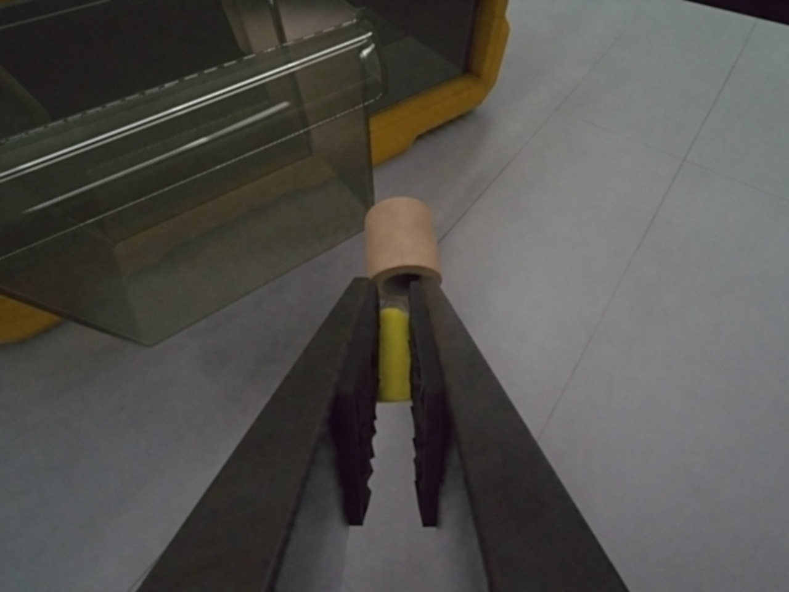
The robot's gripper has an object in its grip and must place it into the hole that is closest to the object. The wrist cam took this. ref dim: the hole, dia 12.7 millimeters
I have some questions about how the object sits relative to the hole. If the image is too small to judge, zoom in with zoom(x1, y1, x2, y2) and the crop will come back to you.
zoom(240, 250, 470, 480)
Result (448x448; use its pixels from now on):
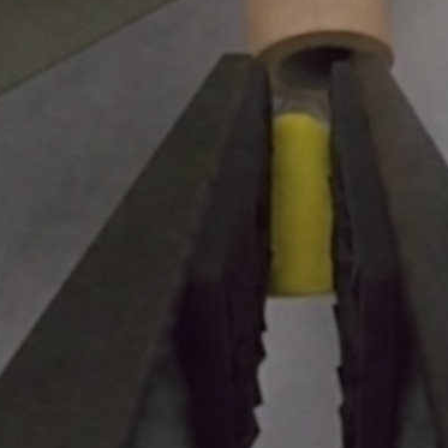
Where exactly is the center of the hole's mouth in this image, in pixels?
x=322, y=69
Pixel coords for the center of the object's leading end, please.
x=292, y=115
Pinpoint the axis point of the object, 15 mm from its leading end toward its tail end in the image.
x=300, y=223
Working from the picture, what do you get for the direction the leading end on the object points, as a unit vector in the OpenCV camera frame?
[-0.08, -0.93, 0.35]
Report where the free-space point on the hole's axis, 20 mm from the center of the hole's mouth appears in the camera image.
x=335, y=203
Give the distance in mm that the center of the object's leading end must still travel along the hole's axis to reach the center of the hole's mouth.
6 mm
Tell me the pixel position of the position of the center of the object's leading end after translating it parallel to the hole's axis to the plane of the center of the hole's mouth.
x=289, y=75
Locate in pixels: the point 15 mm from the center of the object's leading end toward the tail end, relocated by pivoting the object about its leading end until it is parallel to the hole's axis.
x=299, y=220
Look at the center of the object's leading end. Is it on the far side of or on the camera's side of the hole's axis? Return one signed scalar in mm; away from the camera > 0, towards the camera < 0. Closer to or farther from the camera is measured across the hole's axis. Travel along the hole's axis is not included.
1
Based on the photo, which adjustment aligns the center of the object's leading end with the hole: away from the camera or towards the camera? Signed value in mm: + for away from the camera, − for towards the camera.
-1
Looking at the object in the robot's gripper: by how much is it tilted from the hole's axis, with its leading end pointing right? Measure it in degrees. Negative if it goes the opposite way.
-0.2
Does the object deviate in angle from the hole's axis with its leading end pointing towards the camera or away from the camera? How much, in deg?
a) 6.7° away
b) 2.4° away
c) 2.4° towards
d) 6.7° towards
d
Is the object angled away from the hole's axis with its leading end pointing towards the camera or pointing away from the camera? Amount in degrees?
6.7° towards
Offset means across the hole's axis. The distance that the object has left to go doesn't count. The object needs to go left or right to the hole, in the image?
Right
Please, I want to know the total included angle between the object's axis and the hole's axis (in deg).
6.7
